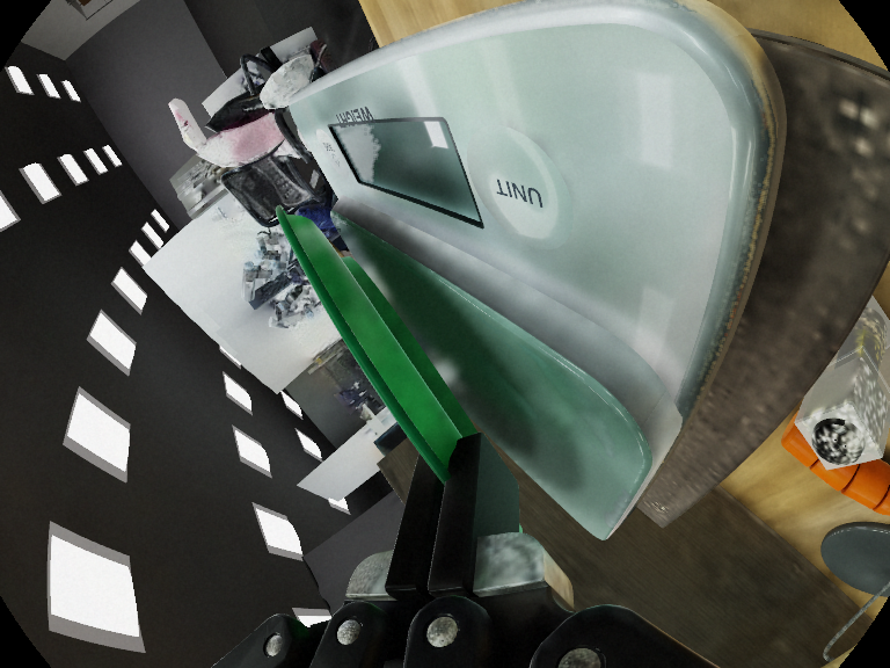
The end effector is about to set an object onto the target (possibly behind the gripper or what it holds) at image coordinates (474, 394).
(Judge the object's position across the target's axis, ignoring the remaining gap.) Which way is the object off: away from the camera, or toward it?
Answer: away
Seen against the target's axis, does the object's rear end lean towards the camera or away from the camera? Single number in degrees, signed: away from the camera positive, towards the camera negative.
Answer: 0
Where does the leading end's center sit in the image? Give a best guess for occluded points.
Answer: [421, 371]
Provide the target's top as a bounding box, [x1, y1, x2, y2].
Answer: [320, 205, 665, 545]
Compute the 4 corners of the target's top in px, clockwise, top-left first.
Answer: [320, 205], [665, 441], [601, 545], [435, 383]
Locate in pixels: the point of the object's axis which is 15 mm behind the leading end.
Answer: [393, 390]
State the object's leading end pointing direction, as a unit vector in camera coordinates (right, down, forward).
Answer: [0.81, -0.55, 0.18]
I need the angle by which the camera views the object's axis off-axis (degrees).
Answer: 86 degrees
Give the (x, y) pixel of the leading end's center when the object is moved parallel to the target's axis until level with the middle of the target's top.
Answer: [437, 357]
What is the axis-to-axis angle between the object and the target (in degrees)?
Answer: 5 degrees
